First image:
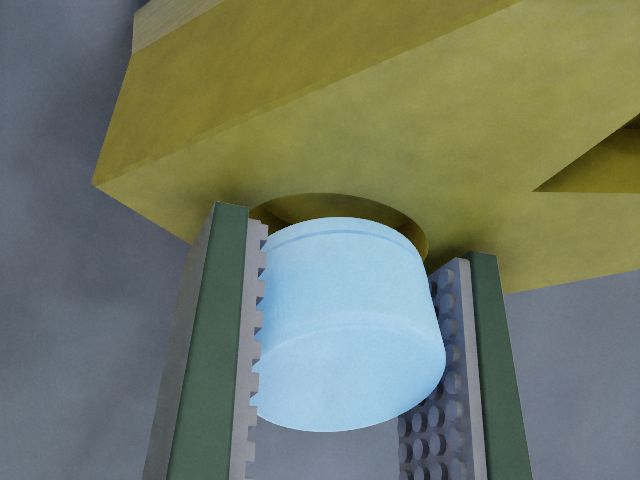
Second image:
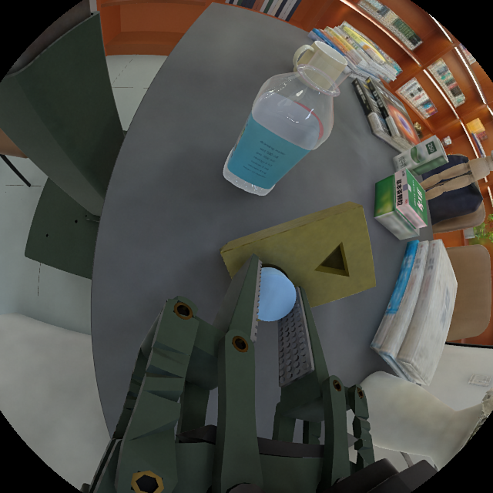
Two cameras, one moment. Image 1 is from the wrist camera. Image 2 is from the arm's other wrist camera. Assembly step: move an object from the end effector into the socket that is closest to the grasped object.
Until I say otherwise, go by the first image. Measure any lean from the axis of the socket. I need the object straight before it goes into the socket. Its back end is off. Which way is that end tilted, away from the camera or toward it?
Toward the camera.
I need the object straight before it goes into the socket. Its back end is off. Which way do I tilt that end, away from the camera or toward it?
Away from the camera.
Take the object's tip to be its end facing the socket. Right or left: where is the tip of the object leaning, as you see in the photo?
left
